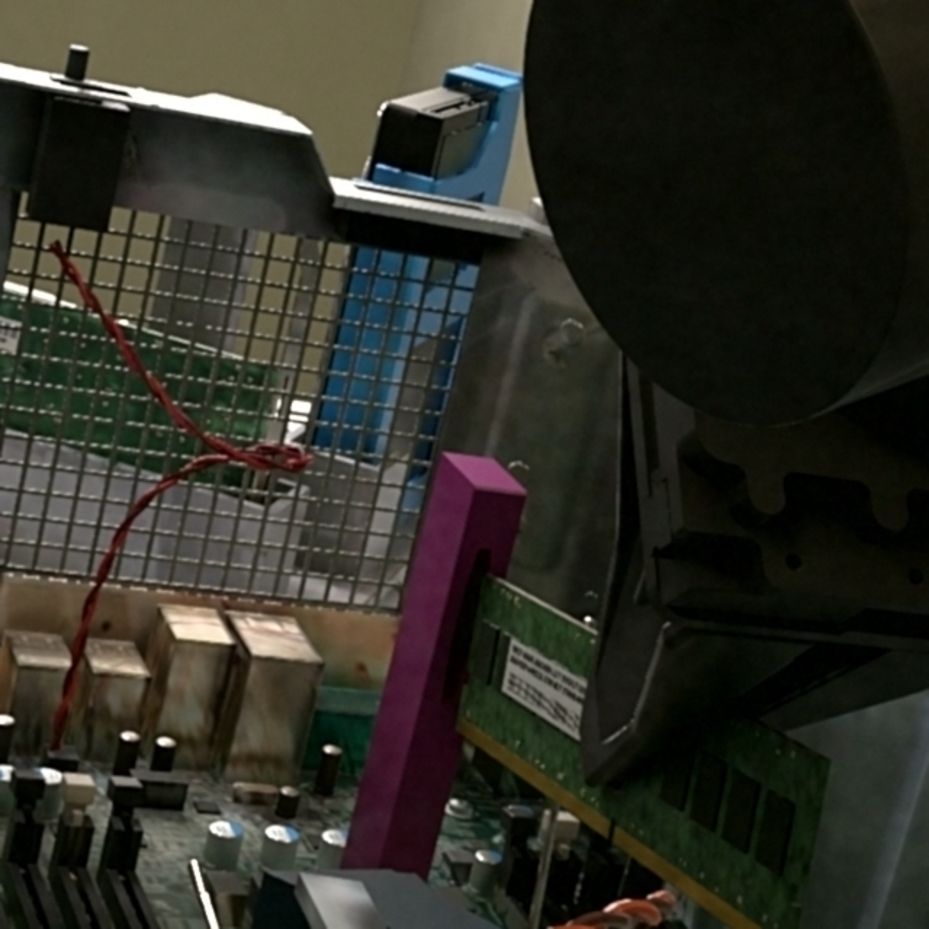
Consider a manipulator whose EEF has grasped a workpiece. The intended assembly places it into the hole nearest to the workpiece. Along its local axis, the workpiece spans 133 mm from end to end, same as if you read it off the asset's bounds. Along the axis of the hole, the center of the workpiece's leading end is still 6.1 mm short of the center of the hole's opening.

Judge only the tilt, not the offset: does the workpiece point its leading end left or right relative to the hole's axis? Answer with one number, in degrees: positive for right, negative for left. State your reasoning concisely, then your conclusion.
Leading end at x=472, y=651
50 mm back along its center line: x=577, y=717
If it were straight, that would be at x=564, y=762
The difference has a component of 13.5 px right
At about 5.38 px/mm, that's 13.5 / 5.38 = 2.5 mm
Its back end leans asin(2.5 / 50) = 3° that way, so its leading end points left
Final answer: -3
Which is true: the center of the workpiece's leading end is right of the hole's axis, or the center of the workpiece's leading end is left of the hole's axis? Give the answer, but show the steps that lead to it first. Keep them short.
Leading end at x=472, y=651, hole at x=465, y=627
Gap along the axis ≈ 6.1 mm
Pushed straight in, it lands at x=462, y=639
Its miss has a component of 3.4 px left
Scale that way ≈ 4.9 px/mm
Offset = 3.4 / 4.9 = 0.7 mm
Final answer: Left
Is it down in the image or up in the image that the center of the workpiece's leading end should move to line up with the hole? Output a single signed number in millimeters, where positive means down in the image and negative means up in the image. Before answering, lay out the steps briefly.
Leading end at x=472, y=651, hole at x=465, y=627
Gap along the axis ≈ 6.1 mm
Pushed straight in, it lands at x=462, y=639
Its miss has a component of 12.3 px down in the image
Scale that way ≈ 4.7 px/mm
Offset = 12.3 / 4.7 = 2.6 mm
Final answer: -2.6
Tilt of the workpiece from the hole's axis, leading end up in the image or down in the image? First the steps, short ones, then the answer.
Leading end at x=472, y=651
50 mm back along its center line: x=577, y=717
If it were straight, that would be at x=564, y=762
The difference has a component of 40.6 px up in the image
At about 5.14 px/mm, that's 40.6 / 5.14 = 7.9 mm
Its back end leans asin(7.9 / 50) = 9° that way, so its leading end points down in the image
Final answer: Down
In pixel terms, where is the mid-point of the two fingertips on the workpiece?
x=598, y=753
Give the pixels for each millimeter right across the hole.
4.9
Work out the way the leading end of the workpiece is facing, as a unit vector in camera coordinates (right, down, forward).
[-0.36, -0.16, 0.92]
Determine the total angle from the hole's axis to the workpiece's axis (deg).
10 degrees
